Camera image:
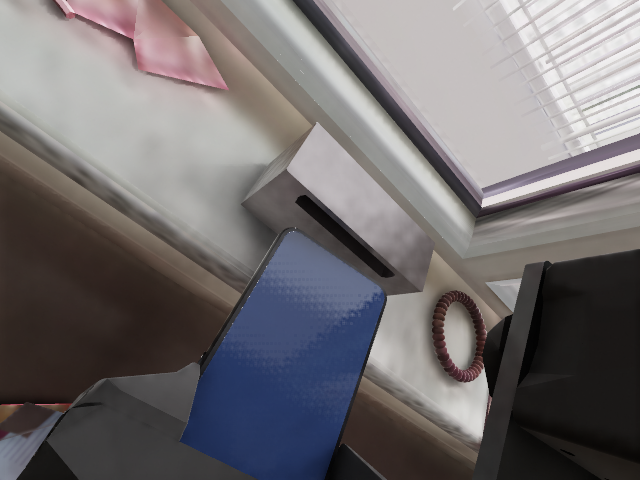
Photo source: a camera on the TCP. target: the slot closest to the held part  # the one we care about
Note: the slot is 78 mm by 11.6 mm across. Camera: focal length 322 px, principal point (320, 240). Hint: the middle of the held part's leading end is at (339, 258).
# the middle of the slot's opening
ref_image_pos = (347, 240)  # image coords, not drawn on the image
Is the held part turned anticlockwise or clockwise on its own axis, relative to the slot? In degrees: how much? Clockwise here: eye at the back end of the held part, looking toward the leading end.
Anticlockwise, 12 degrees

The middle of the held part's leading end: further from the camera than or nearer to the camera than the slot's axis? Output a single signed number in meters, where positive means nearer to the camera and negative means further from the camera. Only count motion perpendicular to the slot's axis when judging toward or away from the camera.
-0.0069

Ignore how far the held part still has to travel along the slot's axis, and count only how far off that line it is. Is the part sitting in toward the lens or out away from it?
out

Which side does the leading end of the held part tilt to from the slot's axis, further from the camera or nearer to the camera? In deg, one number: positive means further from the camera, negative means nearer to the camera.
1
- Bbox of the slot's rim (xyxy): [296, 194, 392, 277]
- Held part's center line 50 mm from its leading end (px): (303, 336)
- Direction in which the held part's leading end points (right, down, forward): [0.39, -0.76, 0.52]
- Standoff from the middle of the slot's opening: 0.0094 m
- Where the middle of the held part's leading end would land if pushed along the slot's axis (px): (345, 245)
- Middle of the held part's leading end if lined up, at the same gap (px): (341, 253)
